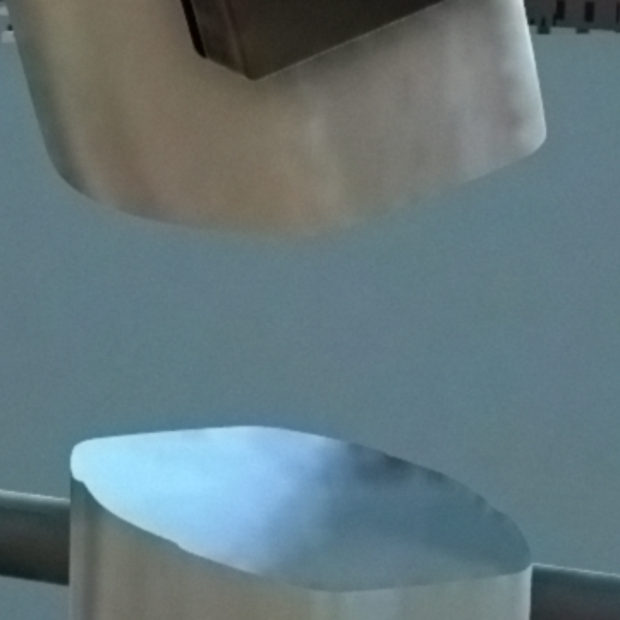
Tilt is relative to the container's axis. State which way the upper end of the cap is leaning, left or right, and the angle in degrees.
Left, 14 degrees
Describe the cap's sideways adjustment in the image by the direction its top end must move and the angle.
Right, 14°
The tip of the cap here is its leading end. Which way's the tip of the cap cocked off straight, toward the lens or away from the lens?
Away
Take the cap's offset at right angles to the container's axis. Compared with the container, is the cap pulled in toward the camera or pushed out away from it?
Pushed out
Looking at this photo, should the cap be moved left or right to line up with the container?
It should be moved right.
